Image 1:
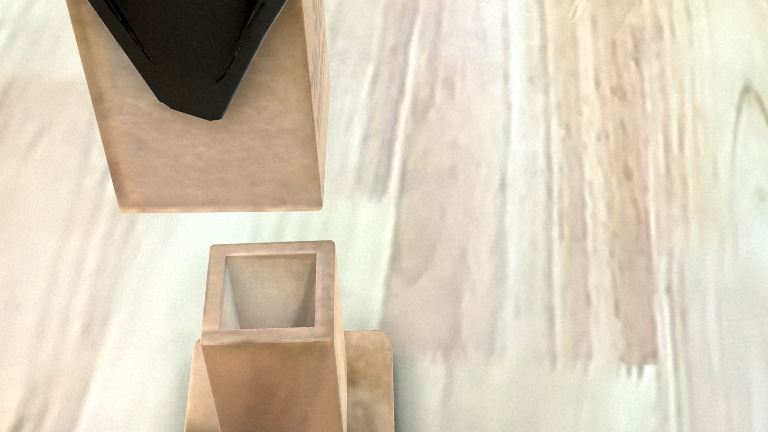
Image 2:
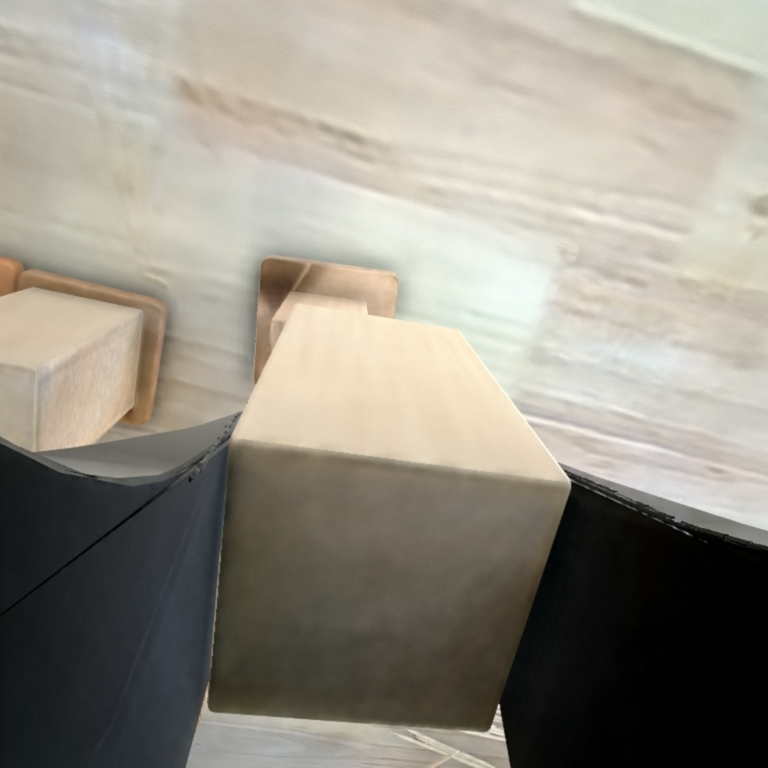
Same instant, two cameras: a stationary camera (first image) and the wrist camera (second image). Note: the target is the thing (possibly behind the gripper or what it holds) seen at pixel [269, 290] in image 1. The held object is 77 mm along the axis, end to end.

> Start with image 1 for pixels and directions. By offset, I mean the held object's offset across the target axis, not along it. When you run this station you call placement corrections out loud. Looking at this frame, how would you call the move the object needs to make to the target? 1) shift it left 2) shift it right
2
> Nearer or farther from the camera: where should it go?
nearer
